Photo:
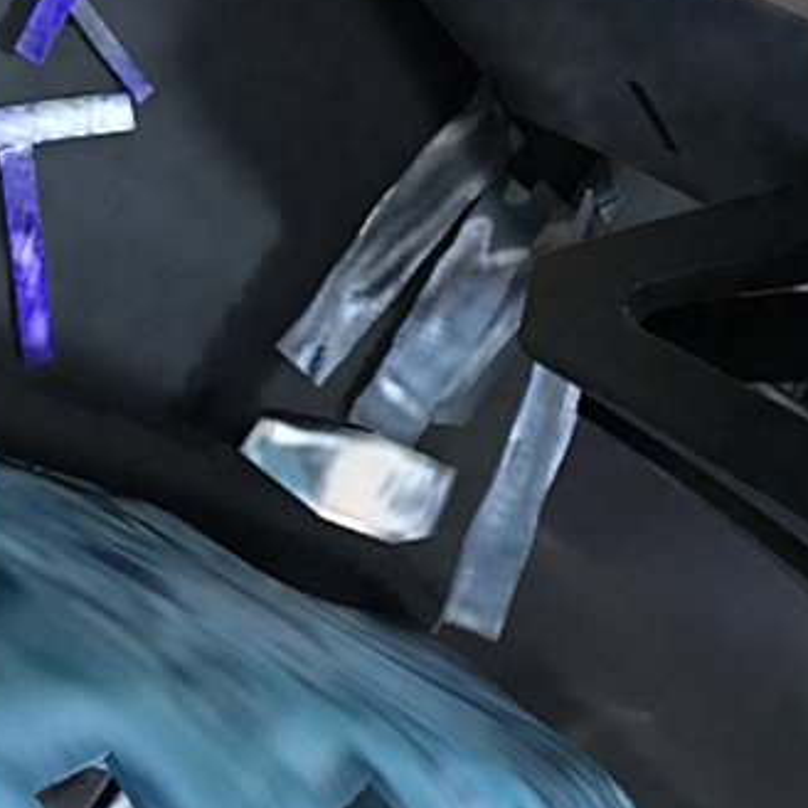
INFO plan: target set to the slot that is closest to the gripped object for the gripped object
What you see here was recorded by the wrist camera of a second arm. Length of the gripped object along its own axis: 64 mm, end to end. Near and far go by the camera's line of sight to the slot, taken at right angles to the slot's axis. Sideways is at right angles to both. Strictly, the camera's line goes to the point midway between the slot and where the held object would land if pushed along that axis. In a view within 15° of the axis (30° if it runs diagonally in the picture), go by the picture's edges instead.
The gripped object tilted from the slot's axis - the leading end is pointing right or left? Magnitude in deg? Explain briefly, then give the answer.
Leading end at (608, 221)
50 mm back along its center line: (502, 543)
If it were straight, that would be at (416, 500)
The difference has a component of 92.7 px right
At about 7.83 px/mm, that's 92.7 / 7.83 = 11.8 mm
Its tail end leans asin(11.8 / 50) = 14° that way, so its leading end points left
Final answer: Left, 14°
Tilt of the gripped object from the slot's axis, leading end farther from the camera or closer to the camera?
Farther
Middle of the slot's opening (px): (654, 118)
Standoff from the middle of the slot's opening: 17.7 mm
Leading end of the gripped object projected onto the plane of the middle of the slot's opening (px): (670, 129)
